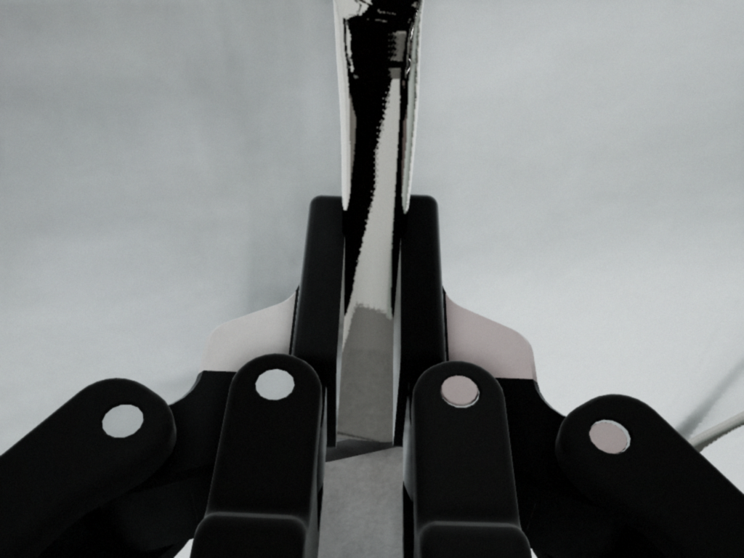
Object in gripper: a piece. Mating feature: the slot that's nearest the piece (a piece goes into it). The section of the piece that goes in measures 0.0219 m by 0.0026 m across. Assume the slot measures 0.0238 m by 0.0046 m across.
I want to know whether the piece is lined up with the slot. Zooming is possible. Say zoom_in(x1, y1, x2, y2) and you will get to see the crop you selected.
zoom_in(160, 220, 450, 510)
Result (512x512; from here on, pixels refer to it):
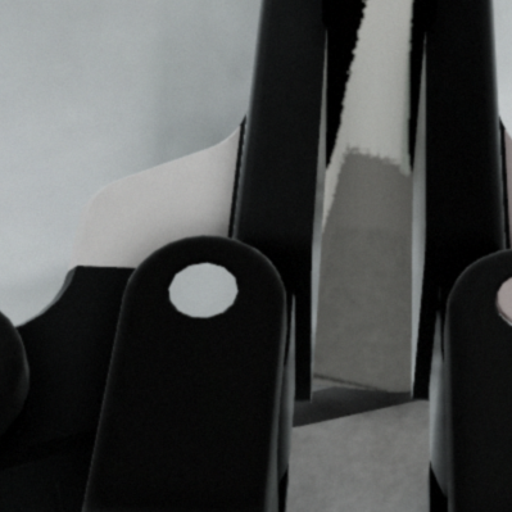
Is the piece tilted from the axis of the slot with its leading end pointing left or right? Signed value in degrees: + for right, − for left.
-7
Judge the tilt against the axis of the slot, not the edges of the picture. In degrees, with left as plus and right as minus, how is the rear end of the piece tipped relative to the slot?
-7°
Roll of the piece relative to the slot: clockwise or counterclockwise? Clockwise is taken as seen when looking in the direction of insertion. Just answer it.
clockwise
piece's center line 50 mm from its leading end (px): (353, 157)
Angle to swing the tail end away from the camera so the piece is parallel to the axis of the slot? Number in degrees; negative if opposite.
5
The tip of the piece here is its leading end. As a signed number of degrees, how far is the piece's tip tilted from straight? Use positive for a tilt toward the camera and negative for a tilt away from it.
-5°
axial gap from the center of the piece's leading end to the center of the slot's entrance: 3 mm
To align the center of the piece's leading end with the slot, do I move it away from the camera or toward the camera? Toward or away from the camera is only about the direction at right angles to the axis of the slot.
toward
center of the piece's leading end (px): (346, 382)
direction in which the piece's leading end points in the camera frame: [-0.03, 0.60, 0.80]
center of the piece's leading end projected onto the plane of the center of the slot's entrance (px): (349, 393)
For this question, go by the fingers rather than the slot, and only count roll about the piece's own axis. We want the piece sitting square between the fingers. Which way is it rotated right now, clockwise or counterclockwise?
Right now it's rotated clockwise, by 5°.
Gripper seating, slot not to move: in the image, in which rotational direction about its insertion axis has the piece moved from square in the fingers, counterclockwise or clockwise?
Clockwise
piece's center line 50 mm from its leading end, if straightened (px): (283, 139)
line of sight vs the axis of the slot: 30 degrees
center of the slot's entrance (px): (366, 395)
